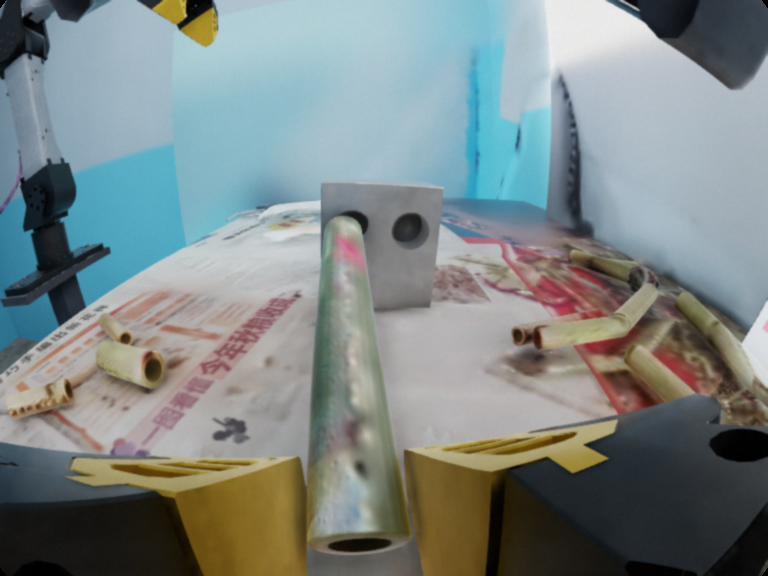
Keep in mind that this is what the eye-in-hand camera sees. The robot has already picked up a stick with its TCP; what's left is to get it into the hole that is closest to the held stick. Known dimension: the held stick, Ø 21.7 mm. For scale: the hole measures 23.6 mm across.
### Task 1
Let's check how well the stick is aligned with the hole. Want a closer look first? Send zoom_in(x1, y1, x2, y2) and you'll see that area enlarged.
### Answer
zoom_in(270, 180, 410, 320)
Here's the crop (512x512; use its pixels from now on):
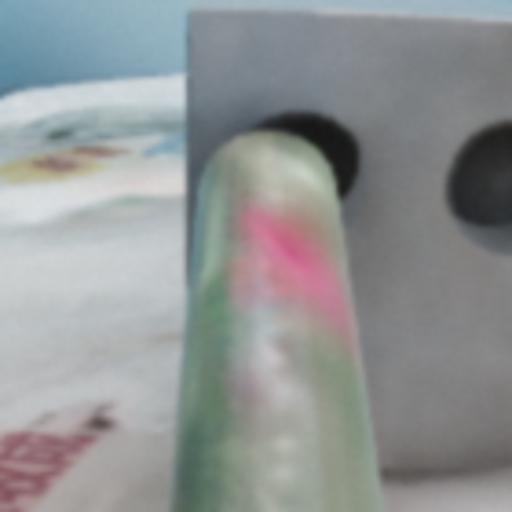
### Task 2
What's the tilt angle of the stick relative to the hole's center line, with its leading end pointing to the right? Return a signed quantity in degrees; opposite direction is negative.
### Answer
0.9
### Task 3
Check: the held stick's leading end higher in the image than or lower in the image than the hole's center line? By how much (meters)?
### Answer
0.000 m
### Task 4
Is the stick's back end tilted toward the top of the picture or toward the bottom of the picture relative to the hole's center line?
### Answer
Down
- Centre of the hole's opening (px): (297, 181)
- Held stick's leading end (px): (267, 193)
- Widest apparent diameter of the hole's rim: 144 px
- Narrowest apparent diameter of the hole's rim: 138 px
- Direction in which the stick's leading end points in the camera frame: [-0.12, -0.53, 0.84]
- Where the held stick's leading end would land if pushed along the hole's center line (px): (267, 184)
